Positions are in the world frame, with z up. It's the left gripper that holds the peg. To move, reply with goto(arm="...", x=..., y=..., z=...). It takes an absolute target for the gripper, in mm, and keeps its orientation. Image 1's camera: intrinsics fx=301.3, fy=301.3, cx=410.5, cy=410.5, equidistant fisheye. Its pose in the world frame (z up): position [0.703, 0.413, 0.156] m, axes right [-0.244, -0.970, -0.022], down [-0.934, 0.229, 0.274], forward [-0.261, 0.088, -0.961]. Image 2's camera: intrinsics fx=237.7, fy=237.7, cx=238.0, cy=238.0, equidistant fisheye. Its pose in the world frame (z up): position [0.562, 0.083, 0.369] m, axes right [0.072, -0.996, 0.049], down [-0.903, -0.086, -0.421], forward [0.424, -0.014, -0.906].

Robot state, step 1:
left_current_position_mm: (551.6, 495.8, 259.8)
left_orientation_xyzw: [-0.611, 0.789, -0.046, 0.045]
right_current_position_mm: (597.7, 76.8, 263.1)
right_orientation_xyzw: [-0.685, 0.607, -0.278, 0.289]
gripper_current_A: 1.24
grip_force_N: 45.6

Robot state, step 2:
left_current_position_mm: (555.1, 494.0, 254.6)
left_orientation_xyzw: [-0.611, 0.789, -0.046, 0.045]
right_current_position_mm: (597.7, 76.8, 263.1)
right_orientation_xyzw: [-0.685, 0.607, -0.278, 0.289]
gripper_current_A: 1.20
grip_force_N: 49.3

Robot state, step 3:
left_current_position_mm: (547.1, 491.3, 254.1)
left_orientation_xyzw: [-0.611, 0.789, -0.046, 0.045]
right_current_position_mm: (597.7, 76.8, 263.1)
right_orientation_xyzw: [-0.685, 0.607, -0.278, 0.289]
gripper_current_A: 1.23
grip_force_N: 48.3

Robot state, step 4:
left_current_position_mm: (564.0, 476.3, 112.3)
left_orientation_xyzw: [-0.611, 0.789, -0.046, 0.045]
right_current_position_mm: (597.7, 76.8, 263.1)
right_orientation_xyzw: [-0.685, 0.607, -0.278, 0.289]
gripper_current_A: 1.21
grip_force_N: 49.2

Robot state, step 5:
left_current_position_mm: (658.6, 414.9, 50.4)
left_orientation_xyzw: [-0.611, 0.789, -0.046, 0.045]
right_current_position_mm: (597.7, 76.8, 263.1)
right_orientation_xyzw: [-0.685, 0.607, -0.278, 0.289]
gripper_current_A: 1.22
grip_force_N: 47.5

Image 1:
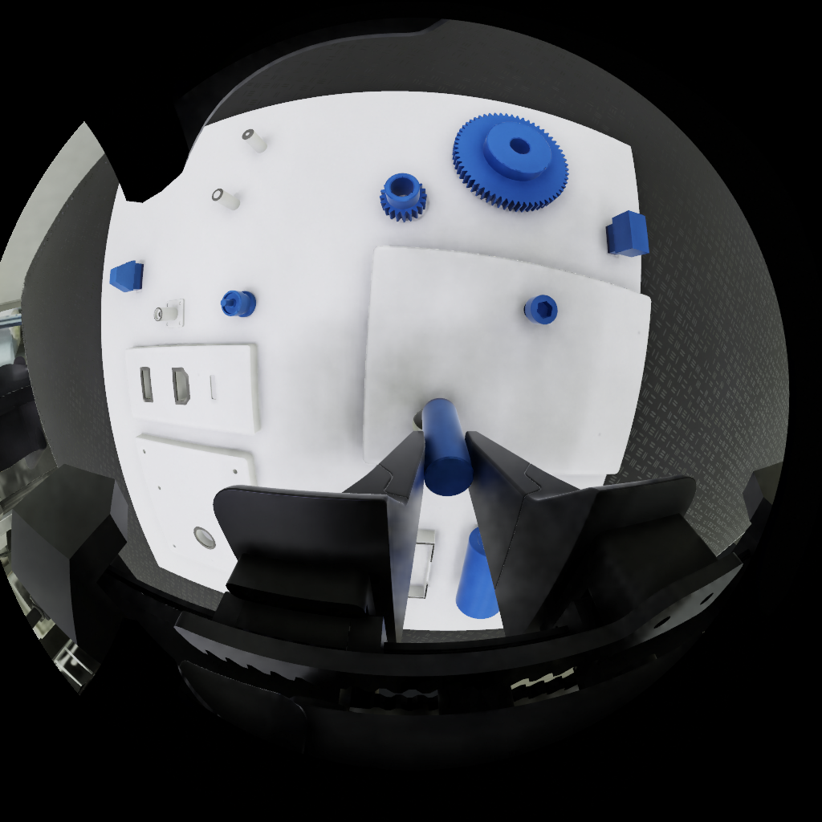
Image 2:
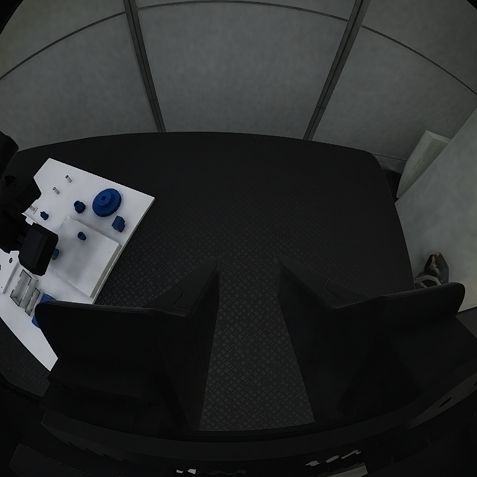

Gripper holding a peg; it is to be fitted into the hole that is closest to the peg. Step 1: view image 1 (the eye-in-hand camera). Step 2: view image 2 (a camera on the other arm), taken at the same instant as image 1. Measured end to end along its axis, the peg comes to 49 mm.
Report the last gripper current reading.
1.22 A
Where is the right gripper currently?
(597.7, 76.8, 263.1)
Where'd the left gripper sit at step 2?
(555.1, 494.0, 254.6)
